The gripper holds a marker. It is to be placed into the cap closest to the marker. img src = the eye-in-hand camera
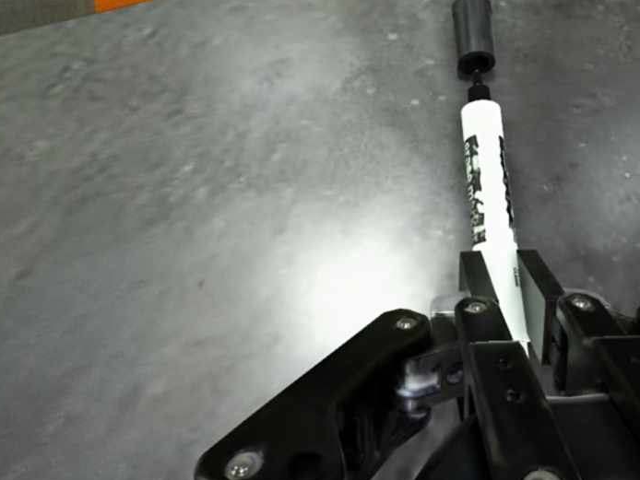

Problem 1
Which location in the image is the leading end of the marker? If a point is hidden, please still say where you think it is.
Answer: (476, 70)

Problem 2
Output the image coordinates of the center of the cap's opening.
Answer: (476, 63)

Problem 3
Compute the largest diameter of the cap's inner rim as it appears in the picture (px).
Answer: 25 px

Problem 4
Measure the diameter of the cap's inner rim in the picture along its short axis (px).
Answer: 16 px

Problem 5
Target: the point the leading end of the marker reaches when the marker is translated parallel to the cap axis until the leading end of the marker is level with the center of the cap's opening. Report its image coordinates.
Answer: (475, 65)

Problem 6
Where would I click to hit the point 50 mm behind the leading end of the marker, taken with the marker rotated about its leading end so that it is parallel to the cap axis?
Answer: (486, 175)

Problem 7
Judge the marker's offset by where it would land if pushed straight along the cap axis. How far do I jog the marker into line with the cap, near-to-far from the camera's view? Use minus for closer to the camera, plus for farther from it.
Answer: -1.6 mm

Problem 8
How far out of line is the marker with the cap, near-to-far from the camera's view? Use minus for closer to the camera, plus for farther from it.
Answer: +1.6 mm

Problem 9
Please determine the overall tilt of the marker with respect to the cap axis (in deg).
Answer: 0°
